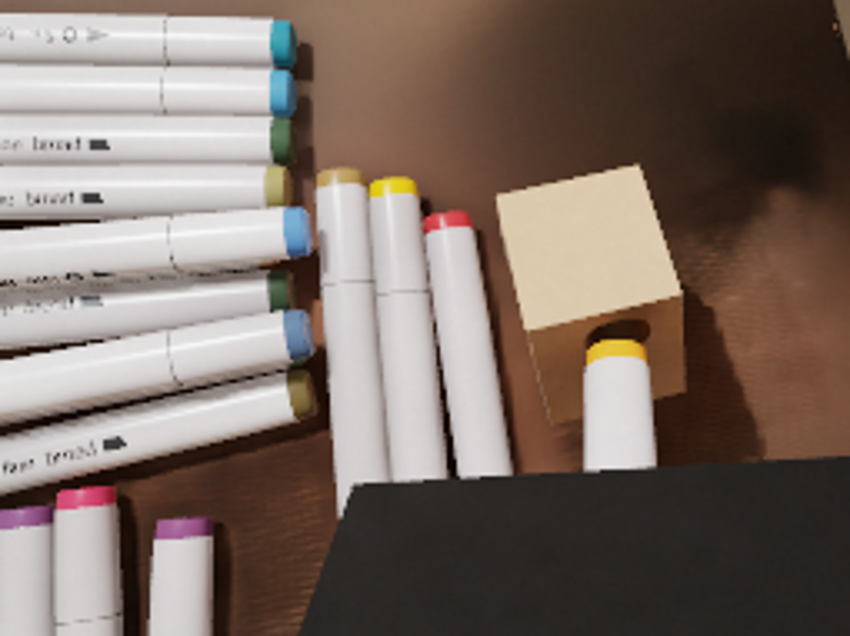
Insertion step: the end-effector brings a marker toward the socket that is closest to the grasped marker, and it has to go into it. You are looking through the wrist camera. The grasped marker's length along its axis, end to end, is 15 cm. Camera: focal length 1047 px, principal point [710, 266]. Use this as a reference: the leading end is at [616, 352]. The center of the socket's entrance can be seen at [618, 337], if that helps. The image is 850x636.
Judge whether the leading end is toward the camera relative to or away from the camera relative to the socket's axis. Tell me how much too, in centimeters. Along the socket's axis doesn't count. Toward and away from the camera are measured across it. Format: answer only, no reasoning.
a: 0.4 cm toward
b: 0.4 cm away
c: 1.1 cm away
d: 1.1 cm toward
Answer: a

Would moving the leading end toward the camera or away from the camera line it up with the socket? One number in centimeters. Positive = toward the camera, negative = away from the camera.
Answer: -0.4

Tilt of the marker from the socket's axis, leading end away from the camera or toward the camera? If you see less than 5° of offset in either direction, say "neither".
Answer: neither

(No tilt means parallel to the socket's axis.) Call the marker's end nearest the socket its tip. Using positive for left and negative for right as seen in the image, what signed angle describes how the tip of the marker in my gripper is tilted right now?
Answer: -11°

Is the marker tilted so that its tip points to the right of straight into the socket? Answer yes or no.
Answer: yes

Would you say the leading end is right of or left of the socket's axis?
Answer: Left

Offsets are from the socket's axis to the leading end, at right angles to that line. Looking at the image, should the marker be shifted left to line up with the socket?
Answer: No
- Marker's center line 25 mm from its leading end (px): [619, 444]
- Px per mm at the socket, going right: 4.0
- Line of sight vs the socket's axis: 58°
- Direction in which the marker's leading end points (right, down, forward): [-0.09, -0.79, 0.60]
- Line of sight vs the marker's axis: 57°
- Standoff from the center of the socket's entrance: 0.7 cm
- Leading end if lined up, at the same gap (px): [624, 358]
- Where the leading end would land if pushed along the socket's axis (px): [610, 330]
